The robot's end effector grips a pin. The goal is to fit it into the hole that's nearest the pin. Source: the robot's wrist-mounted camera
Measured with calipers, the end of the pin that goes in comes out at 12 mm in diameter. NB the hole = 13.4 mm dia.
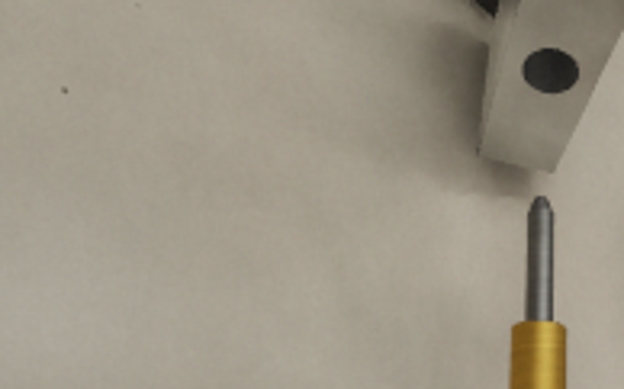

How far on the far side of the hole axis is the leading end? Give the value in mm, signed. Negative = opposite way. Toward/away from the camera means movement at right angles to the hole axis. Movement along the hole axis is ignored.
0.0

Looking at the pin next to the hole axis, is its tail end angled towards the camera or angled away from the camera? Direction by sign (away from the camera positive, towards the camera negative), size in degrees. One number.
6

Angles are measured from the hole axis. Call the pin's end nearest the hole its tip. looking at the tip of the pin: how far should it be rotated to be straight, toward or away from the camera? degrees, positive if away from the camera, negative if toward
+6°

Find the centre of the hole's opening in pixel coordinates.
(550, 72)

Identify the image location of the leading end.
(541, 198)

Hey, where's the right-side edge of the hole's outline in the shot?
(579, 74)

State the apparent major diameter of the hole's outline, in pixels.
57 px

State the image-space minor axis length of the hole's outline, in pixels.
45 px

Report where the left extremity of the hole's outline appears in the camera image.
(522, 69)

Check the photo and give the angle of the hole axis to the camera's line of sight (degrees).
46 degrees

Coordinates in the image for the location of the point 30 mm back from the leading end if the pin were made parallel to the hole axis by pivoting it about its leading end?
(531, 325)

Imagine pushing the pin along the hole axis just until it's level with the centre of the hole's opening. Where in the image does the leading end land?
(551, 72)

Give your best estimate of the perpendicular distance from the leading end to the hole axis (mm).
0.1 mm
